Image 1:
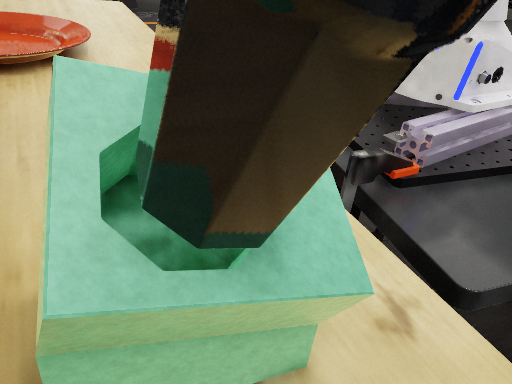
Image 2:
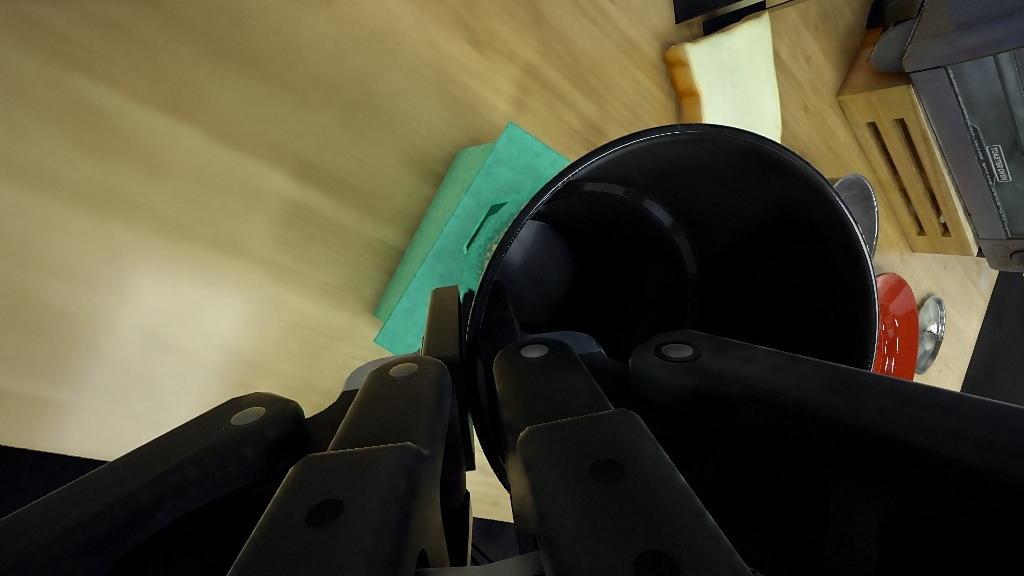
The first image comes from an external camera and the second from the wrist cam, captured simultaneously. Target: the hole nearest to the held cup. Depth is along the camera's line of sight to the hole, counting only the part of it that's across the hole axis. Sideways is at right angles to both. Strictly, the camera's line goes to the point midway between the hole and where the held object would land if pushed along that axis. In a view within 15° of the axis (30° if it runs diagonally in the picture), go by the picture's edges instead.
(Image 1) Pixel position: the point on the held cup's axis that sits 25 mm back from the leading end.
(238, 134)
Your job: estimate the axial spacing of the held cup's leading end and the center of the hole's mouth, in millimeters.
5.9
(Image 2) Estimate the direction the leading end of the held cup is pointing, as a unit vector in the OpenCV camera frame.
[-0.19, -0.15, 0.97]
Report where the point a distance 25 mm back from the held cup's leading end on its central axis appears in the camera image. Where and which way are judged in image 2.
(539, 276)
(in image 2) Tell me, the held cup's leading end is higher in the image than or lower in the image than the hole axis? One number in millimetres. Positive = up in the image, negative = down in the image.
-3.9
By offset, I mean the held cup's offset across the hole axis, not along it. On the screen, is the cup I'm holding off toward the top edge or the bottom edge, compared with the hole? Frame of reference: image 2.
bottom
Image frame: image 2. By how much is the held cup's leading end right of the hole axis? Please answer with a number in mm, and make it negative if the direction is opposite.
-5.1
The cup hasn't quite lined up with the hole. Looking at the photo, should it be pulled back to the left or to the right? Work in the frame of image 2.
It should be pulled back to the right.
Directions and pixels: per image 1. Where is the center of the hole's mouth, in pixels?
(189, 189)
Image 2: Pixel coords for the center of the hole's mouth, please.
(535, 259)
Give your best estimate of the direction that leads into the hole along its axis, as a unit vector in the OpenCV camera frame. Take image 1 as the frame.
[-0.43, 0.52, 0.73]
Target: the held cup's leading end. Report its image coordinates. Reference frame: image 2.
(524, 269)
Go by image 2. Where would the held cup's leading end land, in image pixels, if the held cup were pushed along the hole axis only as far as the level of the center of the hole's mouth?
(523, 268)
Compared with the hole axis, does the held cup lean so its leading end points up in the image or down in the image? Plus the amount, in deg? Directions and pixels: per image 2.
3° up
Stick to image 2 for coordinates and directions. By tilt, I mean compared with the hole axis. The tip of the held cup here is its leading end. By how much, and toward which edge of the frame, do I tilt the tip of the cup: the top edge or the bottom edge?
3° toward the bottom edge
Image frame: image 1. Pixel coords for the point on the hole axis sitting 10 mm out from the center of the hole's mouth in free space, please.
(199, 174)
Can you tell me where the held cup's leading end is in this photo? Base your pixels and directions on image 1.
(212, 187)
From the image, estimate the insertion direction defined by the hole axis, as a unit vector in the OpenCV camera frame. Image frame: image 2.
[-0.06, -0.09, 0.99]
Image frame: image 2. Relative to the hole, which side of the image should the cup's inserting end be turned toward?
Right
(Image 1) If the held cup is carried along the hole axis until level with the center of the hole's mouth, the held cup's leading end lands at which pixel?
(206, 196)
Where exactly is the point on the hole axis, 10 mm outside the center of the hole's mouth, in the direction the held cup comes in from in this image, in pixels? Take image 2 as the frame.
(537, 260)
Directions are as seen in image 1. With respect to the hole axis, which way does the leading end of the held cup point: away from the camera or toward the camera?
Toward
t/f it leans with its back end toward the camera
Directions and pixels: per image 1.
false
